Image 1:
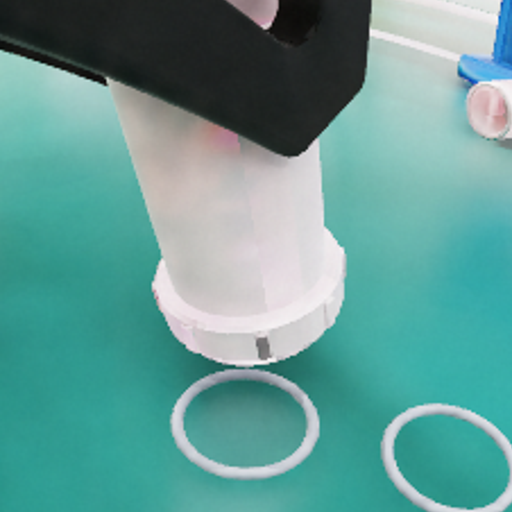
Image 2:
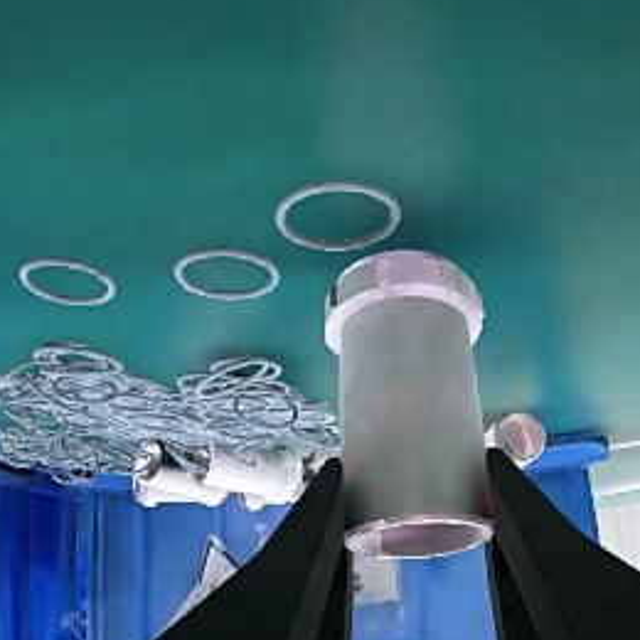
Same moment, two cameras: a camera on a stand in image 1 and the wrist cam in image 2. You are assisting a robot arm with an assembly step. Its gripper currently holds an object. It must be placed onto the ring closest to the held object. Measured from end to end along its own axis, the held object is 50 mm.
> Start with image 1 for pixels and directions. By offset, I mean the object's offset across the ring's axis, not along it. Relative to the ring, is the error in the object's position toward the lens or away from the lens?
Away from the lens

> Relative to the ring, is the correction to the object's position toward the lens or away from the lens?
Toward the lens

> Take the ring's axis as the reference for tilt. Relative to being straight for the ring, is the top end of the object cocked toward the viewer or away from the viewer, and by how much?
Toward the viewer, 9°

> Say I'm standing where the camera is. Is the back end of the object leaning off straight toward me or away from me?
Toward

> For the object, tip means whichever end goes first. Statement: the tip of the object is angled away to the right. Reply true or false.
true

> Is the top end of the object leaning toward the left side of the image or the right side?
Left side

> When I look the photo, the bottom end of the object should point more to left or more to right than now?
left

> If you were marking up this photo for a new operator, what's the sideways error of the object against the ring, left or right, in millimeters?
Right, 0.7 mm

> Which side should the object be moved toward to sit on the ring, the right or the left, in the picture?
left

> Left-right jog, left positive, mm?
0.7 mm
